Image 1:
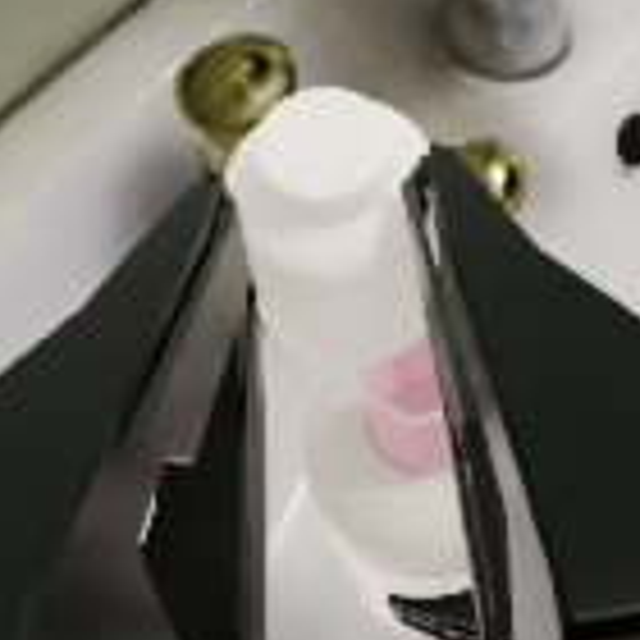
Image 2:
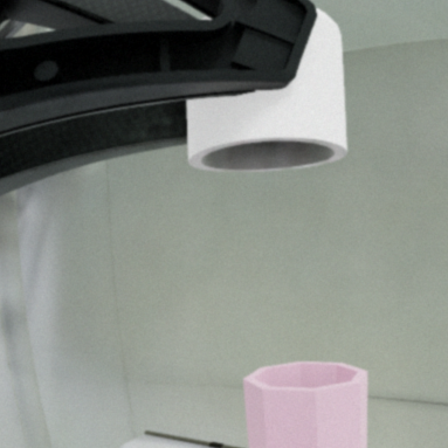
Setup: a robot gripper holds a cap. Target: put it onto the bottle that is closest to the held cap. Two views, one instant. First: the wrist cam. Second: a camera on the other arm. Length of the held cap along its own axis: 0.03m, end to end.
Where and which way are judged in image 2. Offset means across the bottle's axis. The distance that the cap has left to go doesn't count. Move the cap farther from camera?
No
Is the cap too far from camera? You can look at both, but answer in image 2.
Yes
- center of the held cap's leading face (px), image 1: (350, 278)
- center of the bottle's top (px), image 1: (419, 368)
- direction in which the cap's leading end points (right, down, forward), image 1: [0.13, 0.63, 0.77]
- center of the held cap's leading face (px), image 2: (267, 156)
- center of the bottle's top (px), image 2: (305, 374)
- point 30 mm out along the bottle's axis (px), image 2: (298, 170)
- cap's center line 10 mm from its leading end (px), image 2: (265, 98)
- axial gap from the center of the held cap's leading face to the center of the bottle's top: 33 mm
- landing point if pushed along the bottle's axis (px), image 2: (277, 367)
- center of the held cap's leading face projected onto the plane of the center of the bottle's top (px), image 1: (377, 390)
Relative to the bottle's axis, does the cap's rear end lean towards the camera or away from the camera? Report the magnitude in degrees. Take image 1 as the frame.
1 degree towards
